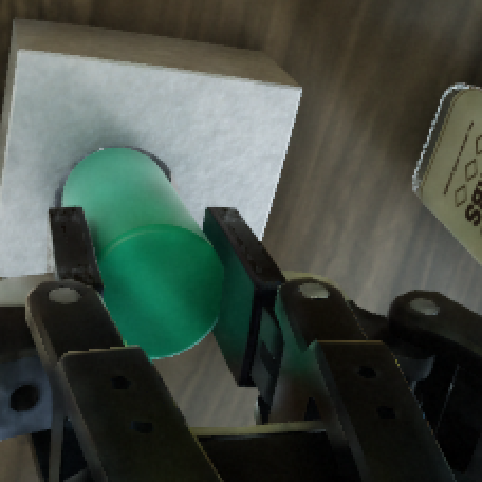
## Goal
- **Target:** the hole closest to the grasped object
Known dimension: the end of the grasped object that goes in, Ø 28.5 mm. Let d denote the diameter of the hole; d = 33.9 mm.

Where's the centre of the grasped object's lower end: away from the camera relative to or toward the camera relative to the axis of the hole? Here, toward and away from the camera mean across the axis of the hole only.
toward
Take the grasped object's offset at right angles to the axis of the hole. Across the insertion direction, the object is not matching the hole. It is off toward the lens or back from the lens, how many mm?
Toward the lens, 2.9 mm.
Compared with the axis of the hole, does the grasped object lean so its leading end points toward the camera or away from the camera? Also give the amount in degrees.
9° away
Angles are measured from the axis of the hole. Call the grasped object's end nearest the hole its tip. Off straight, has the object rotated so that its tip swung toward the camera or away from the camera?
Away from the camera
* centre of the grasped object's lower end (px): [116, 199]
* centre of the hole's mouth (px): [117, 204]
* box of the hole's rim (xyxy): [53, 145, 179, 259]
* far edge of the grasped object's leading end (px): [131, 247]
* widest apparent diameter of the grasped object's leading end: 108 px
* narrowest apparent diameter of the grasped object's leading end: 103 px
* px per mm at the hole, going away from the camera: 3.3
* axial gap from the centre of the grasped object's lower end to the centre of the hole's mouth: 2.4 mm
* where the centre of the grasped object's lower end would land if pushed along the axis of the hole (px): [114, 195]
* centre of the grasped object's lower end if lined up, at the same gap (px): [118, 208]
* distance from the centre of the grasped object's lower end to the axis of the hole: 2.9 mm
